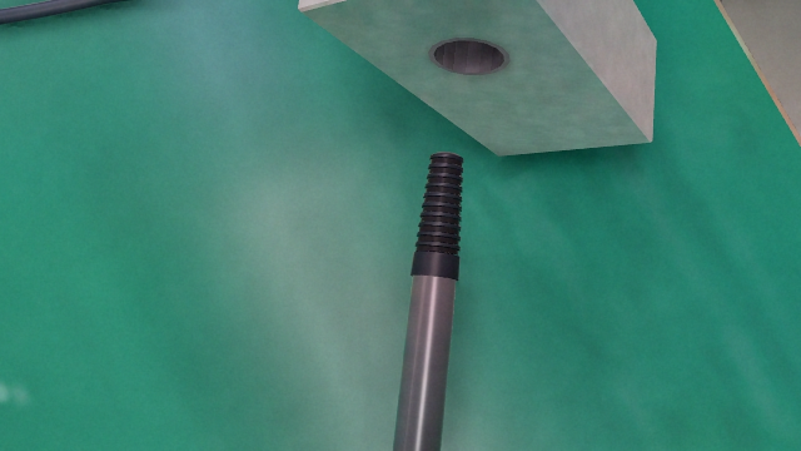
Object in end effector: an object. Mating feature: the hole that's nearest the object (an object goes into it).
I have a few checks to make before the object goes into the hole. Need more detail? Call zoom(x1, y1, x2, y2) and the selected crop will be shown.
zoom(320, 0, 690, 370)
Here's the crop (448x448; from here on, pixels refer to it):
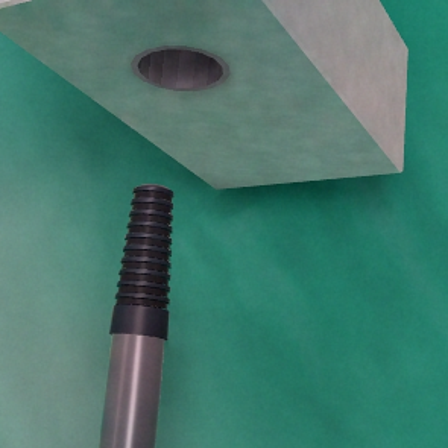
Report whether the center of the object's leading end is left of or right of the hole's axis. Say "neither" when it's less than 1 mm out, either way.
left
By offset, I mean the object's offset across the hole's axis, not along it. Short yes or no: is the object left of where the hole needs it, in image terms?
Yes
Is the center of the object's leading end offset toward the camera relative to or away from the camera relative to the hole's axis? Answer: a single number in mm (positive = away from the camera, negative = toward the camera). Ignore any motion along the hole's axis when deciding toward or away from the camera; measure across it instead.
+9
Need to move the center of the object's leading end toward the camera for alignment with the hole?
yes
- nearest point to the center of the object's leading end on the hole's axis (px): [169, 175]
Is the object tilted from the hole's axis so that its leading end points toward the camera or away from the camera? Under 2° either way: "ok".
toward
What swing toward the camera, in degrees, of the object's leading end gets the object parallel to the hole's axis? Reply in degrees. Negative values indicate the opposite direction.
-5
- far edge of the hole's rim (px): [177, 88]
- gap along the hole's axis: 23 mm
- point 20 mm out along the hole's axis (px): [170, 162]
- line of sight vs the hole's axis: 64°
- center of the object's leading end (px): [153, 187]
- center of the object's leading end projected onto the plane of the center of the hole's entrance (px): [164, 86]
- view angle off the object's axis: 76°
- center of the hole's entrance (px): [180, 69]
